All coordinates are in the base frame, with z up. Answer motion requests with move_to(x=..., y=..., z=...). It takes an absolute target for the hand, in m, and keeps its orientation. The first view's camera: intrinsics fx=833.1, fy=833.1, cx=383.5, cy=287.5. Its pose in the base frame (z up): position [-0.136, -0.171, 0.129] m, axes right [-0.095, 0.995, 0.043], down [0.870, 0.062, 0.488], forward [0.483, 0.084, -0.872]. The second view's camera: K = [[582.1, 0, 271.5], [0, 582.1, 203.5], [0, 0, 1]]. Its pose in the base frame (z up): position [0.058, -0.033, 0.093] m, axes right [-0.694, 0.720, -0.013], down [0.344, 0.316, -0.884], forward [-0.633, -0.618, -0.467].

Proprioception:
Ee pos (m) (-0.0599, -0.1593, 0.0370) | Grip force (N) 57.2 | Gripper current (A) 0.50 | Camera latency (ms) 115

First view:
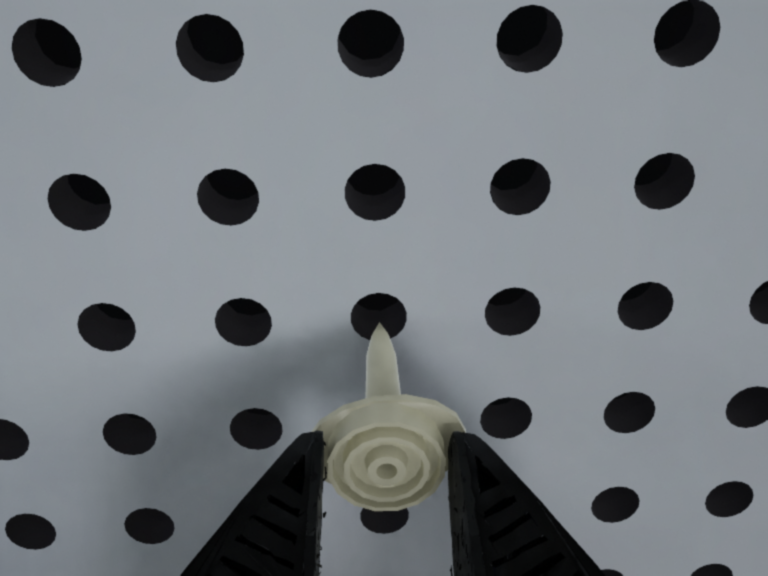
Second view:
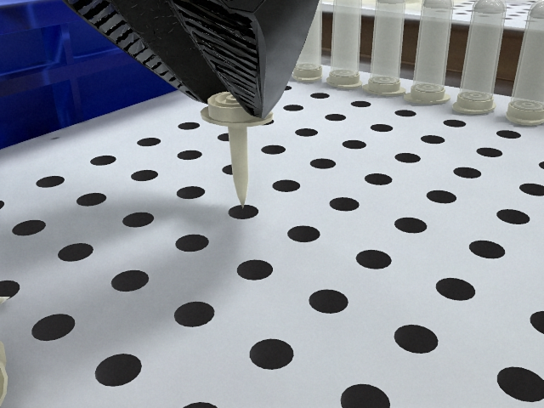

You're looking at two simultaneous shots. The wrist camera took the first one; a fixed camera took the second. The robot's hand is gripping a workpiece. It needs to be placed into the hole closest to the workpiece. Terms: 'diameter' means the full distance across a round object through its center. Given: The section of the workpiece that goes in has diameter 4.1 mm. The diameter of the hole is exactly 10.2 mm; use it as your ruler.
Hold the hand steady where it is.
move_to(x=-0.0599, y=-0.1593, z=0.0370)

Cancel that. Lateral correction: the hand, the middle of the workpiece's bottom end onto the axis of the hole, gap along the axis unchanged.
move_to(x=-0.0601, y=-0.1594, z=0.0370)
